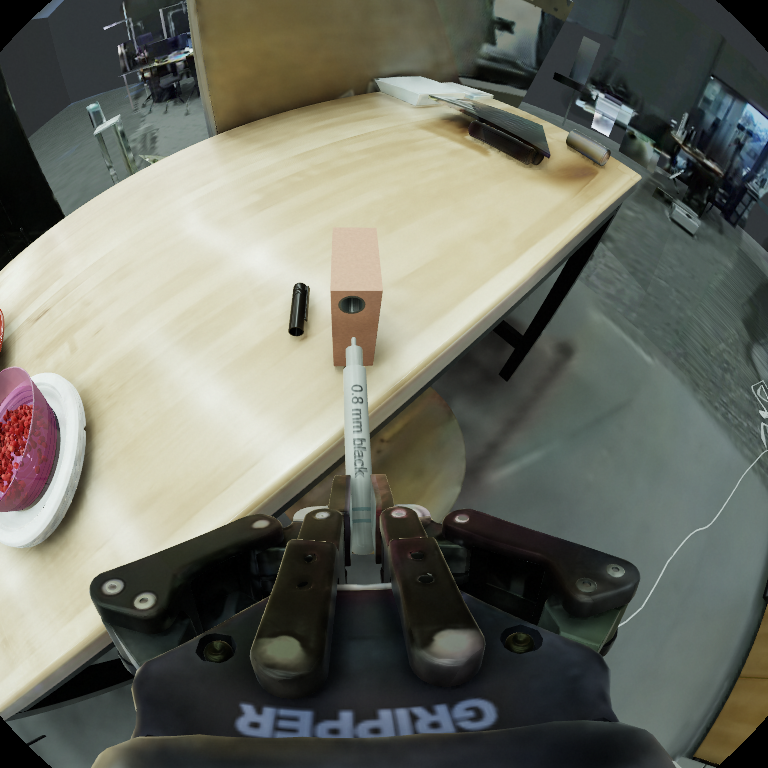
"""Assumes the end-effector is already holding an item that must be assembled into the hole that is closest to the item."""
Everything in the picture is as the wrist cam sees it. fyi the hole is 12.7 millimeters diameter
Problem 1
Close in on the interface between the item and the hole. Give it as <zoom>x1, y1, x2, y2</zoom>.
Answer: <zoom>270, 260, 400, 390</zoom>
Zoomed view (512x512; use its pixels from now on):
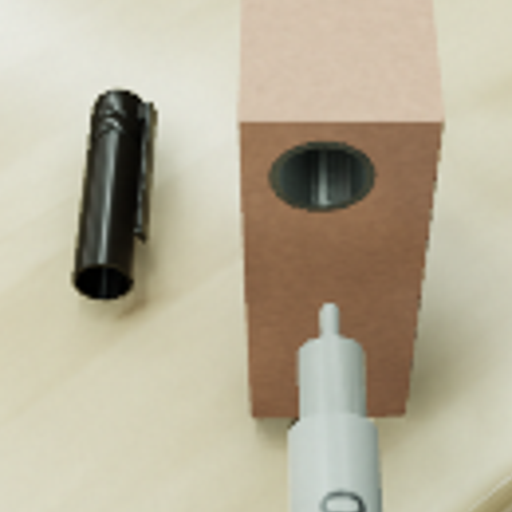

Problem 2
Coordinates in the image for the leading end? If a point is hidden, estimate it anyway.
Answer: [329, 304]

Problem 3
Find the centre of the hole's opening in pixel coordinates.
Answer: [322, 177]

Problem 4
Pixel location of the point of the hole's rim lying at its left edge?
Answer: [278, 178]

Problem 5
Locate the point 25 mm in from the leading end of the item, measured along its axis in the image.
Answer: [334, 465]

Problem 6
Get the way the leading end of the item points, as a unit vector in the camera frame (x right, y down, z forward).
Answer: [-0.07, -0.88, 0.47]

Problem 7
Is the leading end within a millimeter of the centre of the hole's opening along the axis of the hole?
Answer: no

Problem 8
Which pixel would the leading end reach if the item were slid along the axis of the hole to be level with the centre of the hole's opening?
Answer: [326, 186]

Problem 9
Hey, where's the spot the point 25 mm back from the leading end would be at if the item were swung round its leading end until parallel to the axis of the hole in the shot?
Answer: [335, 464]

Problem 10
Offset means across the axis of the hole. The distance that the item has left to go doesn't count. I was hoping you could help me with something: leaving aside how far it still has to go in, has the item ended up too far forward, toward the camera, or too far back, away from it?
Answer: back

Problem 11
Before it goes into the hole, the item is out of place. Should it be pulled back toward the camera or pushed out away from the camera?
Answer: Pulled back

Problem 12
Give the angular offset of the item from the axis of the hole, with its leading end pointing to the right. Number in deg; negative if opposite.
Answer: 0

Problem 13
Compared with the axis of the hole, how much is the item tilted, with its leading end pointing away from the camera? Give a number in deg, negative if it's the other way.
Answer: 0
